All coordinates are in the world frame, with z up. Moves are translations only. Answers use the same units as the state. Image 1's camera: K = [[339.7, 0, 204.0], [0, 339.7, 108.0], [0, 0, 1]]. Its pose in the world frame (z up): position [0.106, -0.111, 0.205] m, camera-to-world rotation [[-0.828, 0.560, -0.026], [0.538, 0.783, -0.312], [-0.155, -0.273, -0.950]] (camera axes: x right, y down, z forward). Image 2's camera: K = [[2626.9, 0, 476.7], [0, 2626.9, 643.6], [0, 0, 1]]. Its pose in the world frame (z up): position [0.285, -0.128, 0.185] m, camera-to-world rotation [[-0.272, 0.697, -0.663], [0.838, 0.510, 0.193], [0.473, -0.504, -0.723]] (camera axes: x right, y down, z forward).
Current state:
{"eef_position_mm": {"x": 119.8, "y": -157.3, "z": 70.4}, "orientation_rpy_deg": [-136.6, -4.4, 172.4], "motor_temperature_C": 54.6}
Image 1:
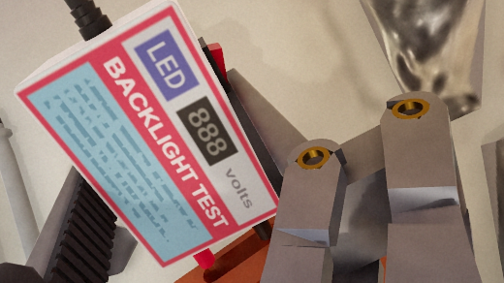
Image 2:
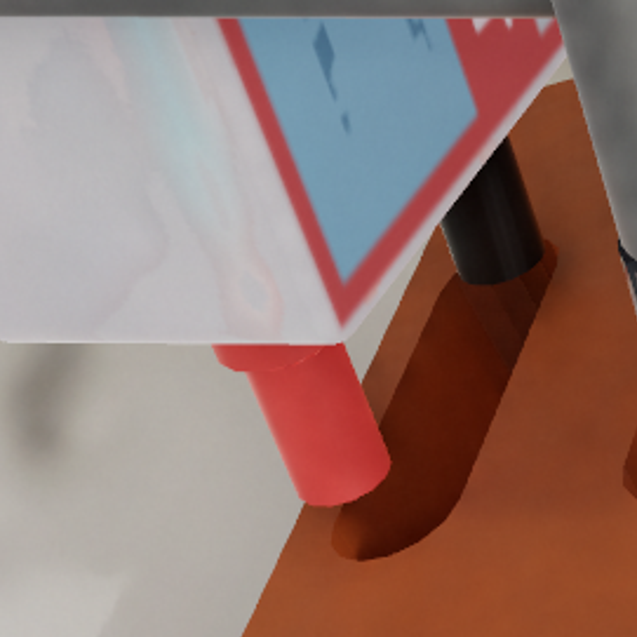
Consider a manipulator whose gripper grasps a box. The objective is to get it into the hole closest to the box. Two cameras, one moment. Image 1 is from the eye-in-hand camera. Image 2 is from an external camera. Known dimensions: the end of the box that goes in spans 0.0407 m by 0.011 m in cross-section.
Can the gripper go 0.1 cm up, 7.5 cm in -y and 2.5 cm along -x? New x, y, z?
{"x": 94.8, "y": -232.3, "z": 71.4}
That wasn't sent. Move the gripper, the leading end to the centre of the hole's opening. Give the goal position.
{"x": 119.4, "y": -154.3, "z": 68.8}
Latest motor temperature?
54.6 C
